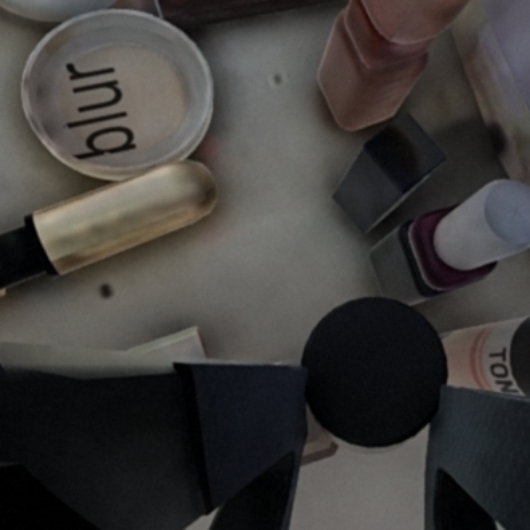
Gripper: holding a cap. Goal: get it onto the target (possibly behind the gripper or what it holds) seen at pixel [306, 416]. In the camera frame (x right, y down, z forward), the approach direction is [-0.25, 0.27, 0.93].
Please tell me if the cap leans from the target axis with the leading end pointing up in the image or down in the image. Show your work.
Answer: Leading end at (371, 386)
10 mm back along its center line: (373, 375)
If it were straight, that would be at (387, 387)
The difference has a component of 12.0 px up in the image
At about 7.4 px/mm, that's 12.0 / 7.4 = 1.6 mm
Its rear end leans asin(1.6 / 10) = 9° that way, so its leading end points down in the image
Answer: down
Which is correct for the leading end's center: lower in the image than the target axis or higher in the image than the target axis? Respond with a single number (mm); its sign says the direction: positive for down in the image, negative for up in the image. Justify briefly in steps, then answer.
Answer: Leading end at (371, 386), target at (306, 416)
Gap along the axis ≈ 9.9 mm
Pushed straight on, it lands at (357, 385)
Its miss has a component of 30.9 px up in the image
Scale that way ≈ 6.28 px/mm
Offset = 30.9 / 6.28 = 4.9 mm
Answer: -4.9
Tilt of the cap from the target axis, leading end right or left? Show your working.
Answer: Leading end at (371, 386)
10 mm back along its center line: (373, 375)
If it were straight, that would be at (387, 387)
The difference has a component of 13.9 px left
At about 6.87 px/mm, that's 13.9 / 6.87 = 2.0 mm
Its rear end leans asin(2.0 / 10) = 12° that way, so its leading end points right
Answer: right
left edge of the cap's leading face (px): (307, 388)
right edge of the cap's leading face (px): (434, 383)
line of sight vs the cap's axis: 9 deg
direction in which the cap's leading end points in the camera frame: [-0.04, 0.43, 0.90]
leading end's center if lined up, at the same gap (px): (315, 420)
